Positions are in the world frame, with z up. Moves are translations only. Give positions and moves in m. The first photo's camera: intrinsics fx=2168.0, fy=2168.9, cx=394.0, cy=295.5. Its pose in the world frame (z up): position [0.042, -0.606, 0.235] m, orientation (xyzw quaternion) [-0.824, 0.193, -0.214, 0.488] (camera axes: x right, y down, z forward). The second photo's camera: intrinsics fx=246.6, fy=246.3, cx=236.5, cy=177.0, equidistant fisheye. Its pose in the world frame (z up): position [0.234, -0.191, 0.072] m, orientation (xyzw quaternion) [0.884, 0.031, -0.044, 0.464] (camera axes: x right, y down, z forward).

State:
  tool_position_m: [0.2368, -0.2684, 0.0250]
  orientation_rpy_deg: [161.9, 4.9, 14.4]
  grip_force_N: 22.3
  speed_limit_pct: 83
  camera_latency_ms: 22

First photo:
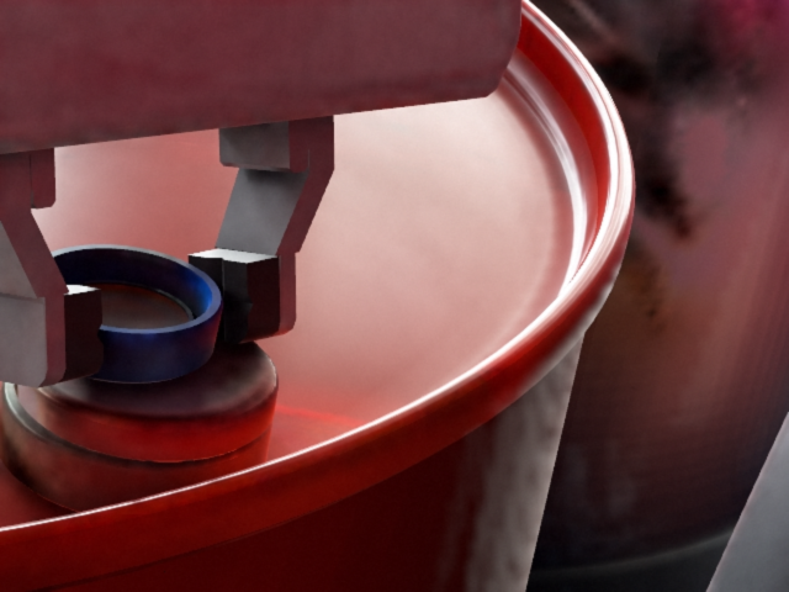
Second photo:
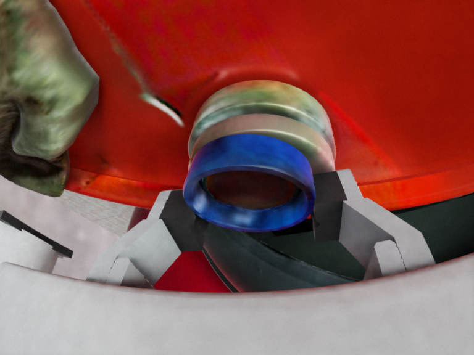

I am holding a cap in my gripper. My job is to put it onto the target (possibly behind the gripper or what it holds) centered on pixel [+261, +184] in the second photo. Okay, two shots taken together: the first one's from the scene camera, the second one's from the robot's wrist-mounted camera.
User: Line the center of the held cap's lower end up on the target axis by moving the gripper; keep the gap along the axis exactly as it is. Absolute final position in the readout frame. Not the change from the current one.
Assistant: [0.2407, -0.2761, 0.0250]
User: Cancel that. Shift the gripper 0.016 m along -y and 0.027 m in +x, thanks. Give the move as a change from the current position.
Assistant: [0.0270, -0.0160, 0.0000]
